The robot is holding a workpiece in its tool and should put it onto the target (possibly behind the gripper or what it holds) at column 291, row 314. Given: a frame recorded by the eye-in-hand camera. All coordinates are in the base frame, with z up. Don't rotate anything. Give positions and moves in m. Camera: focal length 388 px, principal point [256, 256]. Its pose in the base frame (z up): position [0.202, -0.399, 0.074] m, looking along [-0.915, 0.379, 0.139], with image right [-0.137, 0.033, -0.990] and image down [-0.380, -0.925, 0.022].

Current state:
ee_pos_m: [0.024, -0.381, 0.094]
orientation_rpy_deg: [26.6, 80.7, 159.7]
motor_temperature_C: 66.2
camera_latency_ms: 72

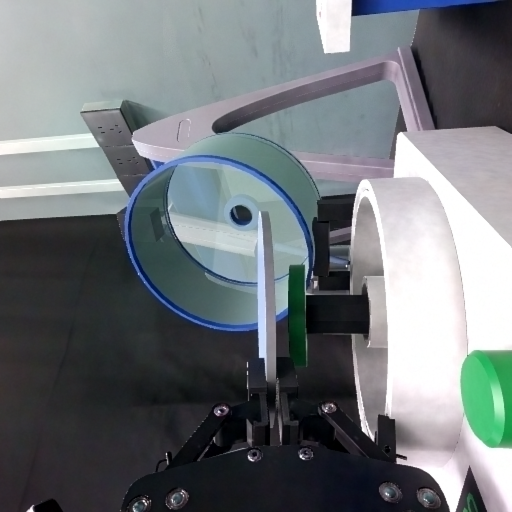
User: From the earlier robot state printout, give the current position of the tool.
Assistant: [0.024, -0.381, 0.094]
